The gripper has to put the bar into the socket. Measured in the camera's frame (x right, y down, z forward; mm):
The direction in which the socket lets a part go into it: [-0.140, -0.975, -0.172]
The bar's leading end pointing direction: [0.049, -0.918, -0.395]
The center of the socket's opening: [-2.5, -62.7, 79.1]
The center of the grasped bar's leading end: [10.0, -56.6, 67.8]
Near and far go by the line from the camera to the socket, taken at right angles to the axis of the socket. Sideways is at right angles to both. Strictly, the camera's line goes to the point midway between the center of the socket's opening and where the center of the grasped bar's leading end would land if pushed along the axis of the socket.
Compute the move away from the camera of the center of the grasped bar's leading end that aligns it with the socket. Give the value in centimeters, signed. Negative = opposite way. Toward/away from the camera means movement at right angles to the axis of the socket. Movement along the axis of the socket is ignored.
+1.1

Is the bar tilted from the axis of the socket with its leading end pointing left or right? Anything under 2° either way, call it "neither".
right

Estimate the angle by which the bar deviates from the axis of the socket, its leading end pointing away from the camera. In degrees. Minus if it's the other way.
-12

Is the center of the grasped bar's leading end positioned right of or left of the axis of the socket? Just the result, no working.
right
